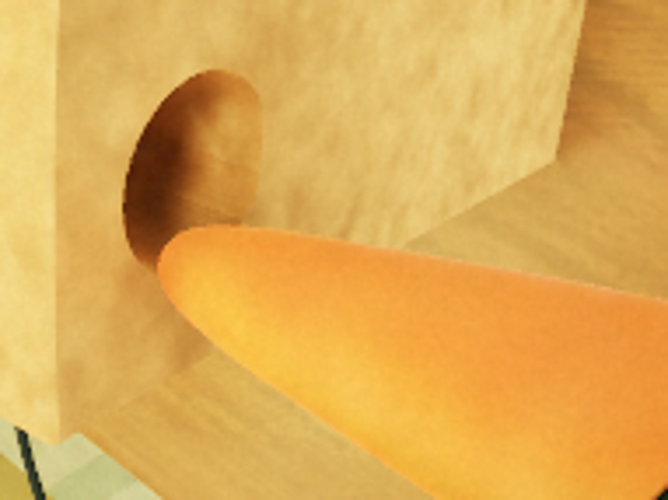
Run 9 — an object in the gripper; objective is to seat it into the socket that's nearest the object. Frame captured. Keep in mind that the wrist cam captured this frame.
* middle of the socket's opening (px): (198, 175)
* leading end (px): (166, 255)
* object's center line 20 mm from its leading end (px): (363, 337)
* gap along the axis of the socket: 0.0 mm
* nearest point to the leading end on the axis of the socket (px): (199, 175)
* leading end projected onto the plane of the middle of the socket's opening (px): (166, 255)

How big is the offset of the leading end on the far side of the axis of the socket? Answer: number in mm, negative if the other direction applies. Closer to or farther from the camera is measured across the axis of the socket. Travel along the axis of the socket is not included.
-0.1

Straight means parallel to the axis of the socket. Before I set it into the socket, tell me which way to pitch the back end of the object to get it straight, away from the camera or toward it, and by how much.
Toward the camera by 3°

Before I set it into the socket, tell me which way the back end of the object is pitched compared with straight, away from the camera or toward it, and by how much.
Away from the camera by 3°

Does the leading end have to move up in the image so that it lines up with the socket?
yes

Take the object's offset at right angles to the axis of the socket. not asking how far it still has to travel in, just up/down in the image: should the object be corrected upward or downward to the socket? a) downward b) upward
b
